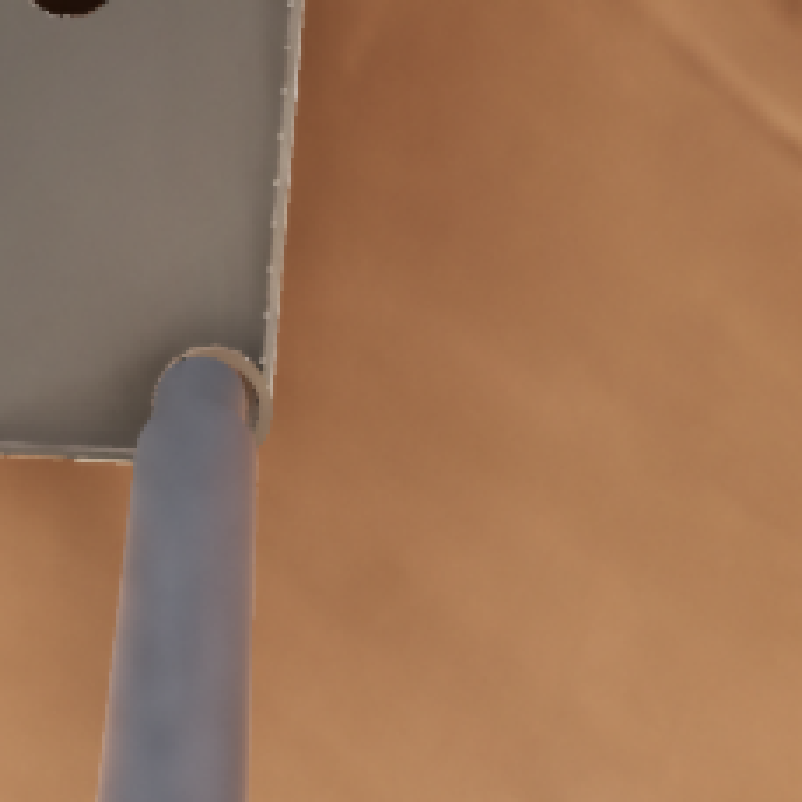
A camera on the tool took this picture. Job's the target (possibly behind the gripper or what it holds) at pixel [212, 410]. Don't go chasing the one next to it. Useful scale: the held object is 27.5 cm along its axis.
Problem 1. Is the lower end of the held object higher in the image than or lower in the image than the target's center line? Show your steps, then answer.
Leading end at (200, 400), target at (212, 410)
Gap along the axis ≈ 5.7 mm
Pushed straight in, it lands at (198, 393)
Its miss has a component of 17.8 px up in the image
Scale that way ≈ 7.41 px/mm
Offset = 17.8 / 7.41 = 2.4 mm
Answer: Higher

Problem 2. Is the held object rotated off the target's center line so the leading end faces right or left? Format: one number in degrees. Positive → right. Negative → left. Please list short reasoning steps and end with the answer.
Leading end at (200, 400)
50 mm back along its center line: (188, 571)
If it were straight, that would be at (218, 477)
The difference has a component of 28.3 px left
At about 8.39 px/mm, that's 28.3 / 8.39 = 3.4 mm
Its rear end leans asin(3.4 / 50) = 4° that way, so its leading end points right
Answer: 4

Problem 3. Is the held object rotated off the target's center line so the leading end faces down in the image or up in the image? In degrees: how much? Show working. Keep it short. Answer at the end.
Leading end at (200, 400)
50 mm back along its center line: (188, 571)
If it were straight, that would be at (218, 477)
The difference has a component of 96.2 px down in the image
At about 8.38 px/mm, that's 96.2 / 8.38 = 11.5 mm
Its rear end leans asin(11.5 / 50) = 13° that way, so its leading end points up in the image
Answer: Up, 13°

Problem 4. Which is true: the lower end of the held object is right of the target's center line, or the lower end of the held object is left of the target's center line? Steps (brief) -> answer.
Leading end at (200, 400), target at (212, 410)
Gap along the axis ≈ 5.7 mm
Pushed straight in, it lands at (198, 393)
Its miss has a component of 14.6 px left
Scale that way ≈ 7.28 px/mm
Offset = 14.6 / 7.28 = 2.0 mm
Answer: Left
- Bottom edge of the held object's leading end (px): (199, 444)
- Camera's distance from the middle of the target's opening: 37.5 cm
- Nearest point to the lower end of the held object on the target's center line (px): (214, 418)
